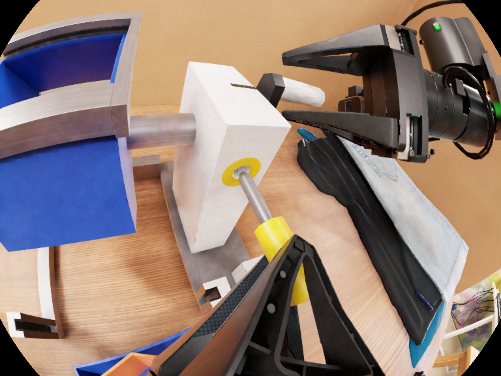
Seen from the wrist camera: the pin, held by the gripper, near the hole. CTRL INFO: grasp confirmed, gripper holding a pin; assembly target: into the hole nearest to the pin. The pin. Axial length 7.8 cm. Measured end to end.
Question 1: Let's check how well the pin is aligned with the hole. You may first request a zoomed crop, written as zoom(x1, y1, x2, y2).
zoom(190, 130, 290, 230)
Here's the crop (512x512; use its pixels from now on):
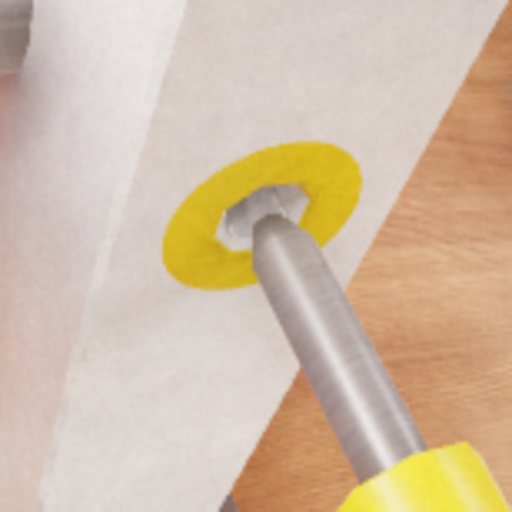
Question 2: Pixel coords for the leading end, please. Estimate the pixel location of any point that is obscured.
[267, 223]
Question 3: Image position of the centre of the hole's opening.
[263, 220]
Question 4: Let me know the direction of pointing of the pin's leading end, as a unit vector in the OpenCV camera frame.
[-0.40, -0.77, 0.50]
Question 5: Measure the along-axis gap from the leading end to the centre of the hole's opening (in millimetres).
1 mm
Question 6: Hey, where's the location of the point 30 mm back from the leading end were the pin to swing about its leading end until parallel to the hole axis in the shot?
[385, 437]
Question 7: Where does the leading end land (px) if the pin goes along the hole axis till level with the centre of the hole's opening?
[264, 217]
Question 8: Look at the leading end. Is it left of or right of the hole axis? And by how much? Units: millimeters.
0 mm
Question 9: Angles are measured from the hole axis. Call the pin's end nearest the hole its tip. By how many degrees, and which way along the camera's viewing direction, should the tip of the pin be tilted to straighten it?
2° toward the camera
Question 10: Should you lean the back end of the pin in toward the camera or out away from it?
away
